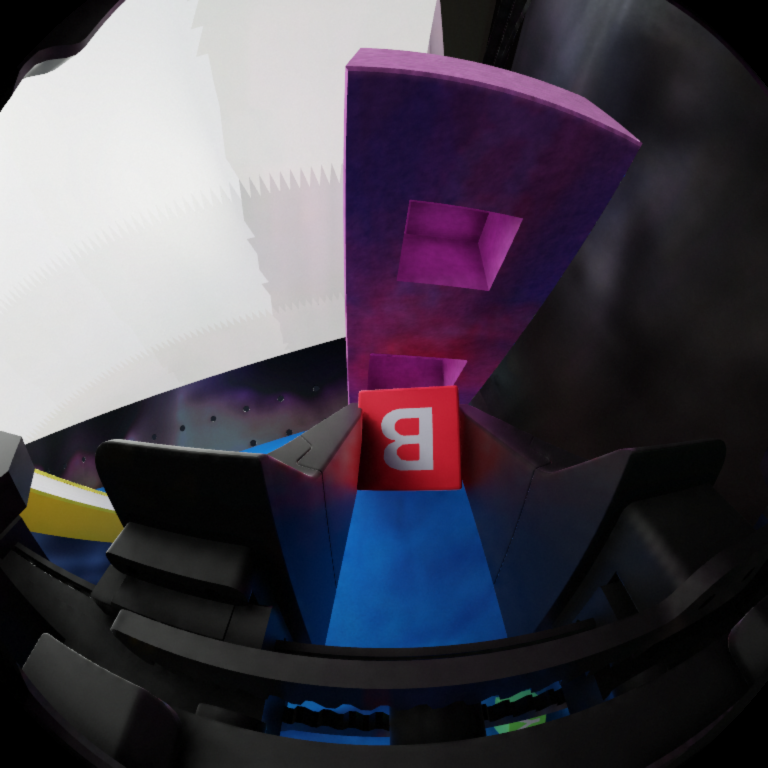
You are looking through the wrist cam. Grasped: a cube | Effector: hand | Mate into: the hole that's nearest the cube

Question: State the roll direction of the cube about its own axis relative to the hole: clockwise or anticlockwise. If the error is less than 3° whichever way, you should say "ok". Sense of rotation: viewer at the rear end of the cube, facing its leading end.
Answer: anticlockwise
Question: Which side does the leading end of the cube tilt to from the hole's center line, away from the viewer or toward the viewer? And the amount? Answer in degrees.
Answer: 7° toward
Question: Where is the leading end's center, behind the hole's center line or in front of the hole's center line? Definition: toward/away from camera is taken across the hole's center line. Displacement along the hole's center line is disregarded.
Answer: in front
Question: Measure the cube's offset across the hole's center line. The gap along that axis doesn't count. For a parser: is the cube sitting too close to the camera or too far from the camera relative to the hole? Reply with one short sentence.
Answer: It is too close to the camera.
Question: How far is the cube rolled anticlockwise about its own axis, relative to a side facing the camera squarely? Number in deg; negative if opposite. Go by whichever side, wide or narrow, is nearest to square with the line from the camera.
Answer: 7
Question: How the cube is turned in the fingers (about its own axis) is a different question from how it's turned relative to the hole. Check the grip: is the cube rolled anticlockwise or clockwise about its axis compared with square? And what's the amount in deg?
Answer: 13° anticlockwise
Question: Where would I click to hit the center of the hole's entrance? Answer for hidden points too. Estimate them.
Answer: (412, 379)
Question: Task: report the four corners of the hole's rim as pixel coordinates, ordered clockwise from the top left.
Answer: (369, 353), (468, 360), (444, 398), (366, 394)
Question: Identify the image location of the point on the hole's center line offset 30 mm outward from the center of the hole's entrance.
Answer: (412, 462)
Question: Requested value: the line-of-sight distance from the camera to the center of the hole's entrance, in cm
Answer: 11.8 cm
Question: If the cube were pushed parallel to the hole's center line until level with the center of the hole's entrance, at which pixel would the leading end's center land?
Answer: (413, 375)
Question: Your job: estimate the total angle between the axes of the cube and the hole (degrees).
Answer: 7
